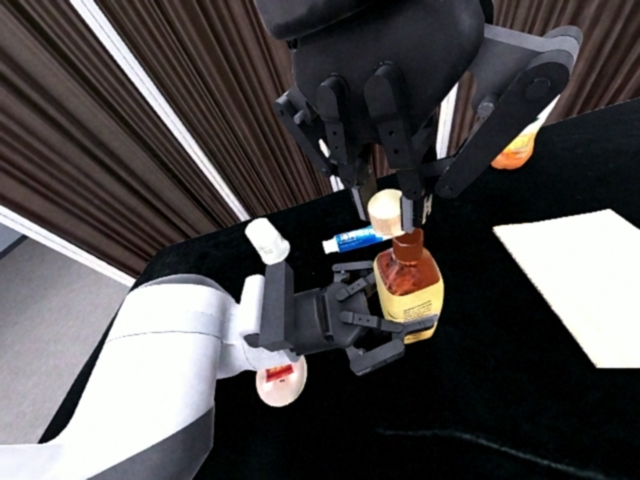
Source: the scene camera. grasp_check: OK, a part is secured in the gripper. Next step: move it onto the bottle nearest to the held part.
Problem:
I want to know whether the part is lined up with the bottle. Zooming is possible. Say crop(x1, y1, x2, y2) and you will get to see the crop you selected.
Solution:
crop(340, 180, 440, 280)
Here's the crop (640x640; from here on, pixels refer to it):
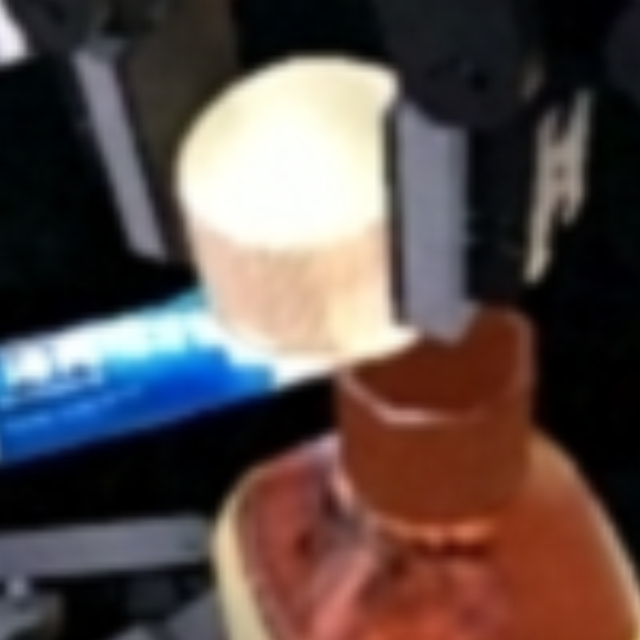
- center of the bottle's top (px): [432, 350]
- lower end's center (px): [326, 275]
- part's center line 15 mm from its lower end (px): [313, 203]
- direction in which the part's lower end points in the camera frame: [0.38, 0.53, 0.76]
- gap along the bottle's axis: 4 mm
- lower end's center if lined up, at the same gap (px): [432, 330]
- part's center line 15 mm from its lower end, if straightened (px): [321, 191]
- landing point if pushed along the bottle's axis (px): [328, 294]
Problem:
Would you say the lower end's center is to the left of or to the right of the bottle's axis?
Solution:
left
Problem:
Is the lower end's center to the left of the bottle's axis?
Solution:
yes
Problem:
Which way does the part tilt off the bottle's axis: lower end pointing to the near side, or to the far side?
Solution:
far side
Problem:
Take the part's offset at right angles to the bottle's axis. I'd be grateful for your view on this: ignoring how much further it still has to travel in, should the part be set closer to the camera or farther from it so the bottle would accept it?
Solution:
closer
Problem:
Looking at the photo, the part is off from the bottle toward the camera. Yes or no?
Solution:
No
